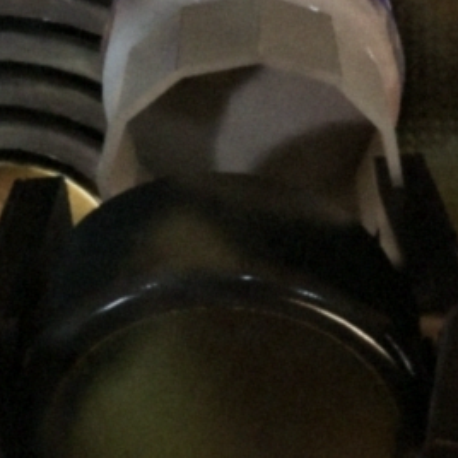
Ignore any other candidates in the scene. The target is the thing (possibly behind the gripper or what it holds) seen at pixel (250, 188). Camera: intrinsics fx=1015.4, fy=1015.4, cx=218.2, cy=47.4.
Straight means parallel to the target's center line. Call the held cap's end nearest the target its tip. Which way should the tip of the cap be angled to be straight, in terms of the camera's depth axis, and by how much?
Toward the camera, 4°
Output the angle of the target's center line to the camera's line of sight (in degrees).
36°
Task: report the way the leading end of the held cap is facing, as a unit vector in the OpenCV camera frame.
[-0.01, -0.41, 0.91]
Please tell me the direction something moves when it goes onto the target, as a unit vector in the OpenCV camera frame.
[0.02, -0.47, 0.88]
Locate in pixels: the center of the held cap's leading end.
(220, 320)
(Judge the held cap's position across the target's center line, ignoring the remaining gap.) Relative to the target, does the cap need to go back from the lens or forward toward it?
Forward toward the lens, 12.1 mm.
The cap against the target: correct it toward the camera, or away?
toward the camera
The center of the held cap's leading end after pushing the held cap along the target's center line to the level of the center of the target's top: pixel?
(221, 262)
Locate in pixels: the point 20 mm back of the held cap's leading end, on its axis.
(221, 443)
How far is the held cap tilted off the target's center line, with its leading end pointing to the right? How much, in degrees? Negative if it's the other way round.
-1
